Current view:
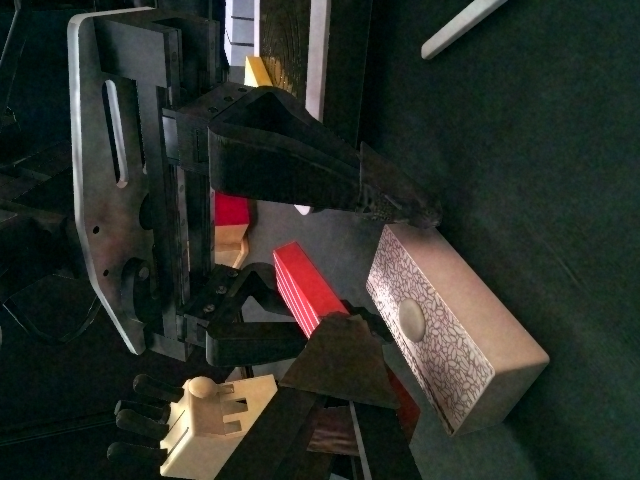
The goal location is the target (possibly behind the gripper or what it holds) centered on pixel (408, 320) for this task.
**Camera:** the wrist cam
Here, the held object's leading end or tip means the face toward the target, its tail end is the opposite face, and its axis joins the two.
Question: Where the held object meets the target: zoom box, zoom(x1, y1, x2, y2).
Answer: zoom(210, 170, 520, 480)
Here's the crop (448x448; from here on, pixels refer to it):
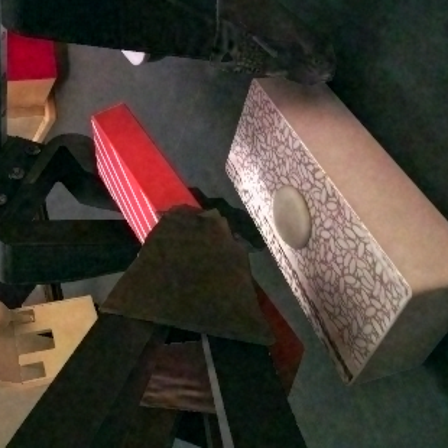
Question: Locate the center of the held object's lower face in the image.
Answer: (196, 231)
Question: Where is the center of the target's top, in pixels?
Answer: (286, 217)
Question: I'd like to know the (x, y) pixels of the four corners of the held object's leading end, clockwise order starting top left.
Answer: (122, 100), (308, 347), (288, 397), (127, 161)
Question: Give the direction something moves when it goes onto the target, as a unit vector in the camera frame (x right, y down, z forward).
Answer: [0.94, -0.08, 0.33]
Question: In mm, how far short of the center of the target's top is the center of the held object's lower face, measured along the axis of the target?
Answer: 23 mm
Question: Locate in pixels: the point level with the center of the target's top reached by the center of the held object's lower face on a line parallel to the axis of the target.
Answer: (279, 217)
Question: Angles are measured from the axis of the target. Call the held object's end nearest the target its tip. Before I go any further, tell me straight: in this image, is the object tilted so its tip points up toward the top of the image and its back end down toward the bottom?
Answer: Yes
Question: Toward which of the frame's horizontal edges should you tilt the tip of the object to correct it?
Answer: Toward the bottom edge
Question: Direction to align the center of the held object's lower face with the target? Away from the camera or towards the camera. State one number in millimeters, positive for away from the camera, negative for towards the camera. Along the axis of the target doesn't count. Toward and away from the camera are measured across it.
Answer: -3
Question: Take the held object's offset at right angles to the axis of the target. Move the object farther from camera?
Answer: No
